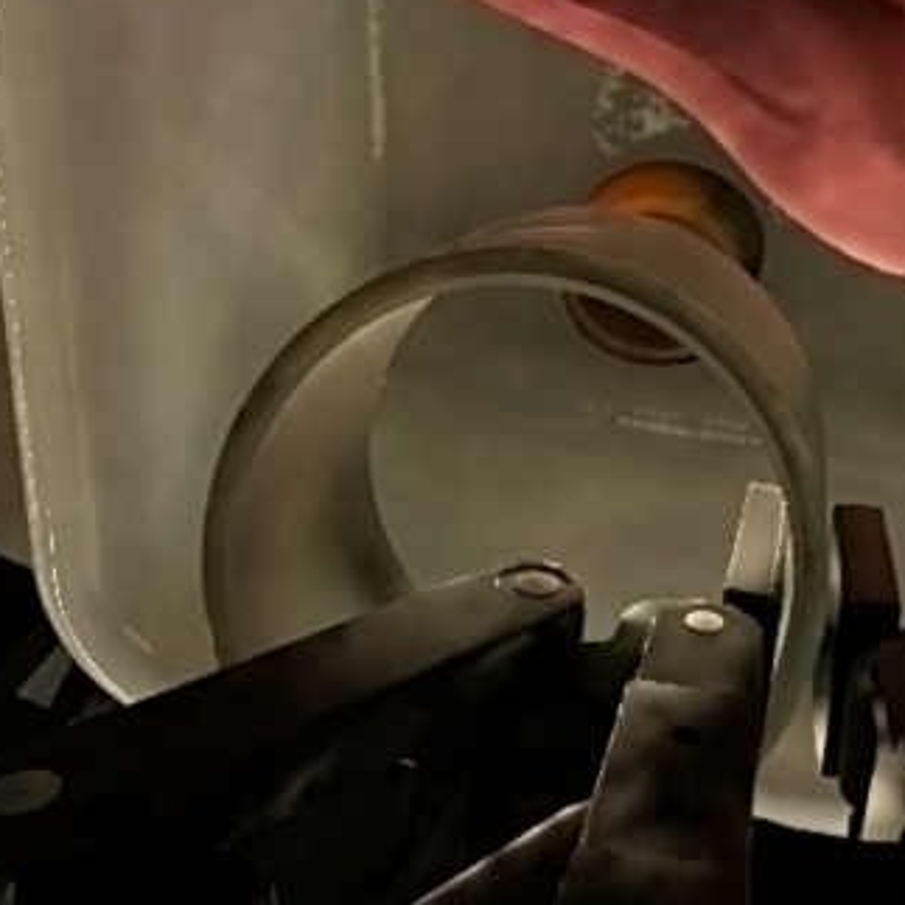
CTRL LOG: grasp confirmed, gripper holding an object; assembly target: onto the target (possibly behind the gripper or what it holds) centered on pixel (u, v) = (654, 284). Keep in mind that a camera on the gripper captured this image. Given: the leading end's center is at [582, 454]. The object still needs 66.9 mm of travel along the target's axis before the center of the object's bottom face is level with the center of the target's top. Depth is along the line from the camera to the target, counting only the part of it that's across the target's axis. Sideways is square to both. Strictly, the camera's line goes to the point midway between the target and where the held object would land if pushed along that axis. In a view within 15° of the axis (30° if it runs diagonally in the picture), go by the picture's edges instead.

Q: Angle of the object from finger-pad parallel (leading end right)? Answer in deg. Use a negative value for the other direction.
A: 0.0
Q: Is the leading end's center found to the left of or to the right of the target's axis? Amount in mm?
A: 0.2 mm left
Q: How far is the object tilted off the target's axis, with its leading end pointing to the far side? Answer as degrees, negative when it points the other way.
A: +14.9
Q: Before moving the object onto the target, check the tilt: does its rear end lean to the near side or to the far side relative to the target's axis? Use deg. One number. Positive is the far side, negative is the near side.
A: -14.9
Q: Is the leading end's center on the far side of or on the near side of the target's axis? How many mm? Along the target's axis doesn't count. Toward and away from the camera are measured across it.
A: 0.3 mm to the far side
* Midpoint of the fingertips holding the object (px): [804, 555]
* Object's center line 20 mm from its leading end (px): [556, 498]
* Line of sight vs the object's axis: 22.2°
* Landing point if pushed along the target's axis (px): [652, 284]
